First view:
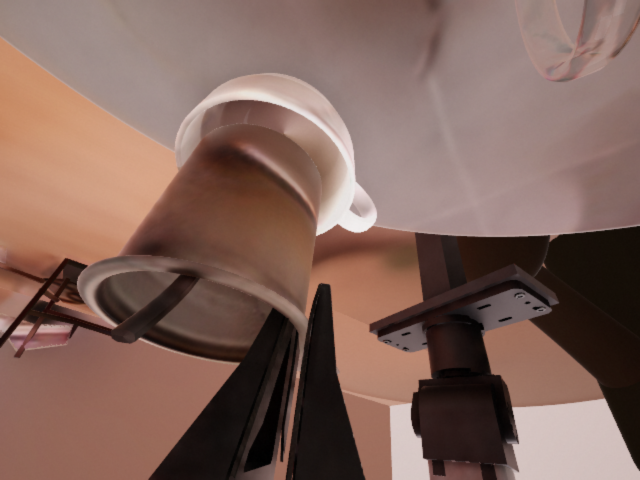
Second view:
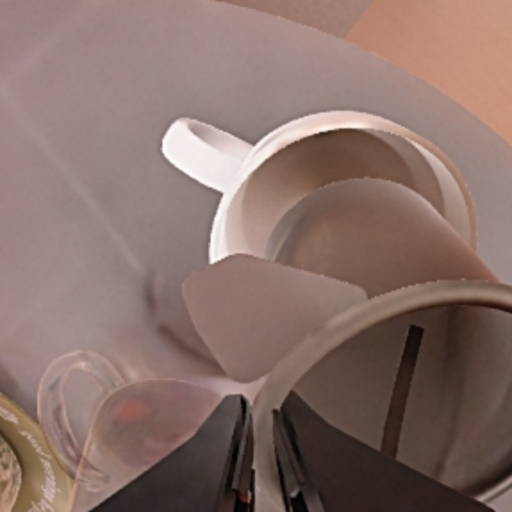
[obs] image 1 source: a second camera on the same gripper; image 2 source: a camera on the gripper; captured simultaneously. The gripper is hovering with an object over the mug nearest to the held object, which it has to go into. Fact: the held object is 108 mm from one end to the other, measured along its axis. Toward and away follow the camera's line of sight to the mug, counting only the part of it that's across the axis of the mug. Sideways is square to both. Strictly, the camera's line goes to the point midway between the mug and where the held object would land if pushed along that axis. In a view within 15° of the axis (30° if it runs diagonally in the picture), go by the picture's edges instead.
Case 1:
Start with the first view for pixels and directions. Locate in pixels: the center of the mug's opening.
[265, 184]

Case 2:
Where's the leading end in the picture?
[258, 183]

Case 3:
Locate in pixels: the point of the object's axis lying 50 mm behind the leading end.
[231, 254]

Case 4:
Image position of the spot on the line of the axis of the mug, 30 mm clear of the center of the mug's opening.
[252, 222]

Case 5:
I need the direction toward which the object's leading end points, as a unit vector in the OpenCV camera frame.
[0.11, -0.76, 0.64]

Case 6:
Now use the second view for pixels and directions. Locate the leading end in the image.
[358, 270]

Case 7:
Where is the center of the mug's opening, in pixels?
[349, 257]

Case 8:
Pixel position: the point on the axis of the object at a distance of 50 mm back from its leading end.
[391, 352]

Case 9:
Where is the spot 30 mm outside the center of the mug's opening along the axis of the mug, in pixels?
[366, 298]

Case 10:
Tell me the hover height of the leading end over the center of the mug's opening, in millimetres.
4 mm

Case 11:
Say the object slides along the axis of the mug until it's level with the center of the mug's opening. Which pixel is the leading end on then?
[356, 265]

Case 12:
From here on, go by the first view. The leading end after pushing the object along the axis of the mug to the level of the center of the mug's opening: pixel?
[260, 179]

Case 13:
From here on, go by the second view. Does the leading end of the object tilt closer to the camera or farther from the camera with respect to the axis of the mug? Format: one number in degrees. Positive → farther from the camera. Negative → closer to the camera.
-1

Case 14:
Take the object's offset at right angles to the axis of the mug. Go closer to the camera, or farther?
Closer.

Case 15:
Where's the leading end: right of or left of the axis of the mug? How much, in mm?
right, 1 mm

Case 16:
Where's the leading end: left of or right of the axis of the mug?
right
